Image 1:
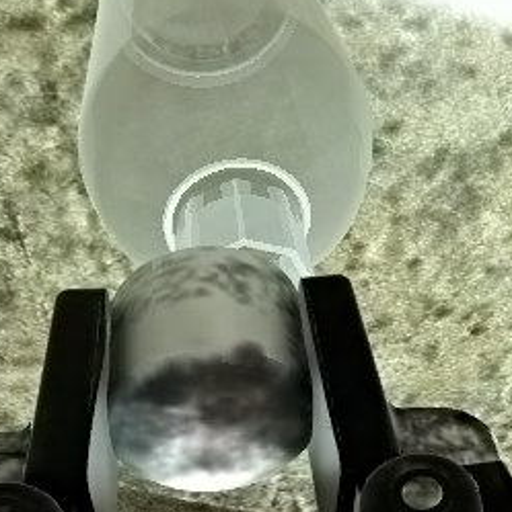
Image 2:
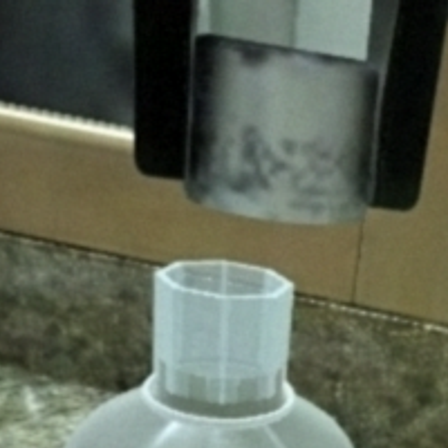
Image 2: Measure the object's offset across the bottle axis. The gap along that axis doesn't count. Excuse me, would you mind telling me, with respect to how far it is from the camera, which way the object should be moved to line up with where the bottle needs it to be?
Farther from the camera
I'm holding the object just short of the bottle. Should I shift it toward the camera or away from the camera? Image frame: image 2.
I should shift it away from the camera.
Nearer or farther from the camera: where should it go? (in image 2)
farther
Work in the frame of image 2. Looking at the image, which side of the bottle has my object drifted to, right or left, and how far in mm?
Right, 7.3 mm
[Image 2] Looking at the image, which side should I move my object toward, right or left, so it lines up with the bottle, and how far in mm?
Left, 7.3 mm
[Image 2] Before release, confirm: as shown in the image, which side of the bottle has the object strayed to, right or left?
Right
